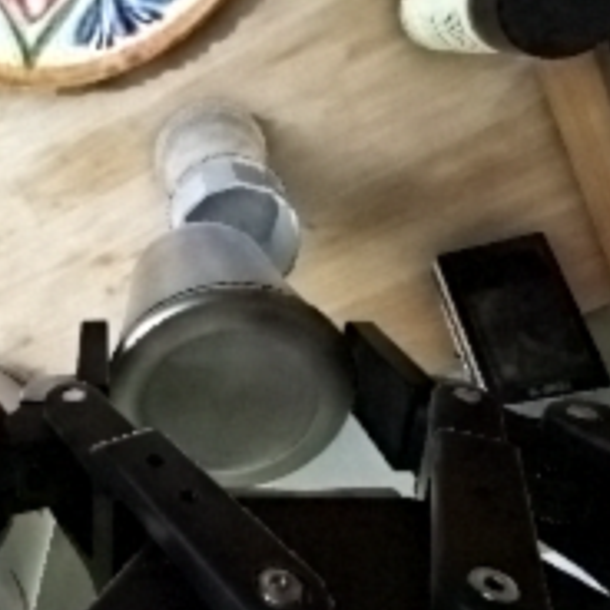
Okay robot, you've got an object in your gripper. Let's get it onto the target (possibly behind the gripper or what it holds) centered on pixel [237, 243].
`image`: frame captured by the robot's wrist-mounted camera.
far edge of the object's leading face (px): (212, 341)
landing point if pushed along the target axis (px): (198, 280)
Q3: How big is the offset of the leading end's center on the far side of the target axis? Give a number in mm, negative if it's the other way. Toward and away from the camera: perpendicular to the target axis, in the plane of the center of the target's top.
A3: +10
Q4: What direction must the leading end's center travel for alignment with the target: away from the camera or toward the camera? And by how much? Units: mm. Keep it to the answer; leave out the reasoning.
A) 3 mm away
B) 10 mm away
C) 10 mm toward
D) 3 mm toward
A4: C
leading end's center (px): (199, 285)
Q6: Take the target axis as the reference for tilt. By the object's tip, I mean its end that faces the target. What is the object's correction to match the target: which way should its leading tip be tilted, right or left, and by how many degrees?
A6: Right, 3 degrees
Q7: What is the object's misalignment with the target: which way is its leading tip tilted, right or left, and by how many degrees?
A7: Left, 3 degrees
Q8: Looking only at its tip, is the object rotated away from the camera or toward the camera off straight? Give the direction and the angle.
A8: Toward the camera, 9°
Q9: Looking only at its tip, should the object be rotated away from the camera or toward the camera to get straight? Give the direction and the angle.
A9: Away from the camera, 9°
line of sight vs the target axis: 18°
